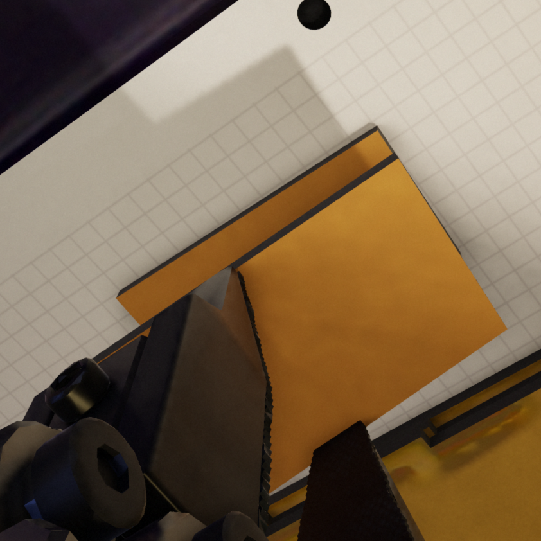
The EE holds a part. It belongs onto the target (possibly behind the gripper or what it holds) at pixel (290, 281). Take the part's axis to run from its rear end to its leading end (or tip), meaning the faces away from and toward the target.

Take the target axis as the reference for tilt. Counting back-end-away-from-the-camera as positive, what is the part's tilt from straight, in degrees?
-6 degrees
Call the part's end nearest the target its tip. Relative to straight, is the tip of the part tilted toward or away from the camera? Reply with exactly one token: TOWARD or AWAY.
AWAY
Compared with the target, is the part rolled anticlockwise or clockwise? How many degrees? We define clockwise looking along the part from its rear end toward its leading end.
clockwise, 1 degree
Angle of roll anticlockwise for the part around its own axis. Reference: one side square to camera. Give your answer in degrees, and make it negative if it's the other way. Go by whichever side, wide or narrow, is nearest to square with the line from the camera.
+32
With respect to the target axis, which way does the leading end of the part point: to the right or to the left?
left
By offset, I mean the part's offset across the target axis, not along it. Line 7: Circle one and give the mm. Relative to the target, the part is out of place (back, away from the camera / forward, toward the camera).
Forward, toward the camera, 8.8 mm
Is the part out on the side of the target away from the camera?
No
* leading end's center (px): [278, 359]
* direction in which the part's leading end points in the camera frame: [-0.06, -0.25, 0.97]
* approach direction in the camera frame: [0.06, -0.33, 0.94]
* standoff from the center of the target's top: 38.3 mm
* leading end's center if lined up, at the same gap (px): [269, 409]
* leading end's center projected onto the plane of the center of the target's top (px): [297, 241]
